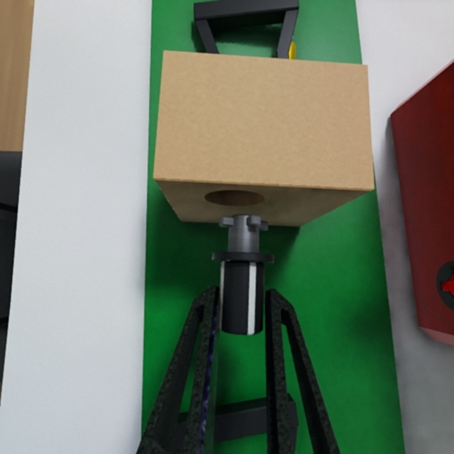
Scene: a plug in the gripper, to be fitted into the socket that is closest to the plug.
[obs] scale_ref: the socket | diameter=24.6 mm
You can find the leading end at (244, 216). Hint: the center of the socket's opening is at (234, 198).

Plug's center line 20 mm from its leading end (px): (242, 266)
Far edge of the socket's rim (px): (234, 206)
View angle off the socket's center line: 75°
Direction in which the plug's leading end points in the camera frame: [0.04, -0.99, 0.15]
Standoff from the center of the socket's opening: 7.1 mm
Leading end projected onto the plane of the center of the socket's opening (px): (244, 199)

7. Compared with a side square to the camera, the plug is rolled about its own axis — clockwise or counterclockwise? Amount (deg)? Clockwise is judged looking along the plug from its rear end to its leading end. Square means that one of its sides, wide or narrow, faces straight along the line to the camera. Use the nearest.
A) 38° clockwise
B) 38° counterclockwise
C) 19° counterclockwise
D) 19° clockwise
C

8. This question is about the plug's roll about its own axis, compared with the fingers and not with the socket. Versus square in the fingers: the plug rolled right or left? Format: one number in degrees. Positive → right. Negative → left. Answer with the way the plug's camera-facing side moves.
-16

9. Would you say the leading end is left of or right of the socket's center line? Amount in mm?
Right, 4.2 mm

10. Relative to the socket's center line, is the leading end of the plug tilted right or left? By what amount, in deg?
0°
